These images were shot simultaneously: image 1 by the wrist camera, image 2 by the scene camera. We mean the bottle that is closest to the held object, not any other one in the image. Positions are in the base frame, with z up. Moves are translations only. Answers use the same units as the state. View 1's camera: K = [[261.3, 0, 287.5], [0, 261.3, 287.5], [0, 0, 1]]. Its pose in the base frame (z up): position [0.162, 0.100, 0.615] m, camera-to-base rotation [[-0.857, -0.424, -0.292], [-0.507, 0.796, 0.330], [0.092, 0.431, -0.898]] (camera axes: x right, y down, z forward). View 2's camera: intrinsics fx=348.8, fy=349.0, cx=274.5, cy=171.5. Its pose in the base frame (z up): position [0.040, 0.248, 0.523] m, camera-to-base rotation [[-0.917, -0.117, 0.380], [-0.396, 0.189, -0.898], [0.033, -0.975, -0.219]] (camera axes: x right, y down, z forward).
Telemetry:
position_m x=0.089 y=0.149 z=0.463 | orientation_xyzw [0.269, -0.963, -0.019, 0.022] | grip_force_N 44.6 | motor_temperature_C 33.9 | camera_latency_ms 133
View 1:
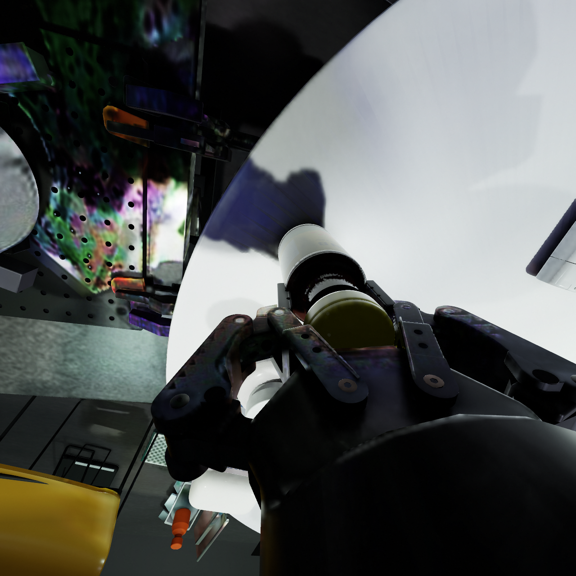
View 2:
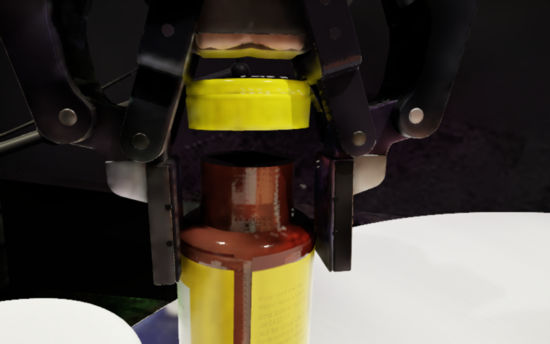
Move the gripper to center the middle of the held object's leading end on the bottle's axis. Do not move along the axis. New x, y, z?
x=0.090 y=0.148 z=0.463
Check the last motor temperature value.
33.9 C
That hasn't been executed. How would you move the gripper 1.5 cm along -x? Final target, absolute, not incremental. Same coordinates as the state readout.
x=0.074 y=0.149 z=0.463
